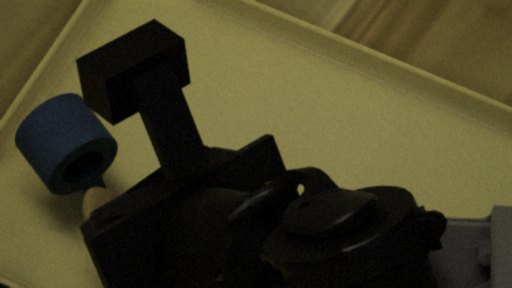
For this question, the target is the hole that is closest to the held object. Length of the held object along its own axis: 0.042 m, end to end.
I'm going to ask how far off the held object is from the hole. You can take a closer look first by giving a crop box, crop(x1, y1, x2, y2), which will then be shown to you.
crop(40, 140, 140, 240)
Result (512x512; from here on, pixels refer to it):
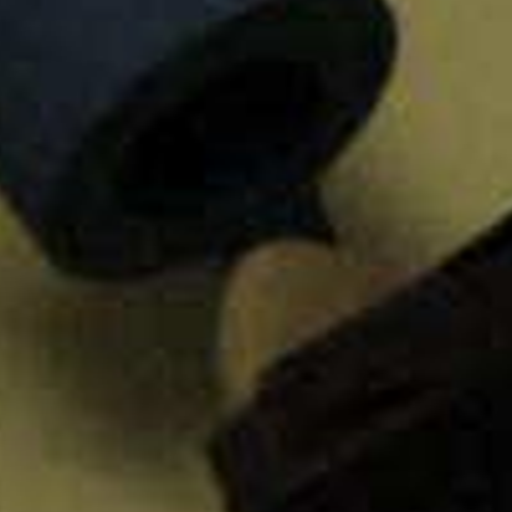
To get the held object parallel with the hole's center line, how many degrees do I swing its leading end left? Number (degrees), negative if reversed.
5
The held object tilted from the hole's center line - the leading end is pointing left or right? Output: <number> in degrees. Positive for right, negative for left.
5
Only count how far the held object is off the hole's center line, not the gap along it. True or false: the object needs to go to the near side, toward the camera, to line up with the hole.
True
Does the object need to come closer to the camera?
Yes.
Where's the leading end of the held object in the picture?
x=257, y=251
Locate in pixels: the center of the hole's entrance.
x=222, y=136
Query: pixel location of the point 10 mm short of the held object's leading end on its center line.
x=306, y=331
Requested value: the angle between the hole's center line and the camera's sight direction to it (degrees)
63
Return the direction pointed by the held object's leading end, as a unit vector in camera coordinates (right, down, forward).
[-0.52, -0.76, 0.40]
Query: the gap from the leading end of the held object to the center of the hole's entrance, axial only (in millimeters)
11.3
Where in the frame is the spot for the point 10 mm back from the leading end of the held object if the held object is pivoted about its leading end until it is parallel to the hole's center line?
x=313, y=325
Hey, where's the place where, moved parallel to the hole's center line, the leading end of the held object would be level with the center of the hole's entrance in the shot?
x=195, y=169
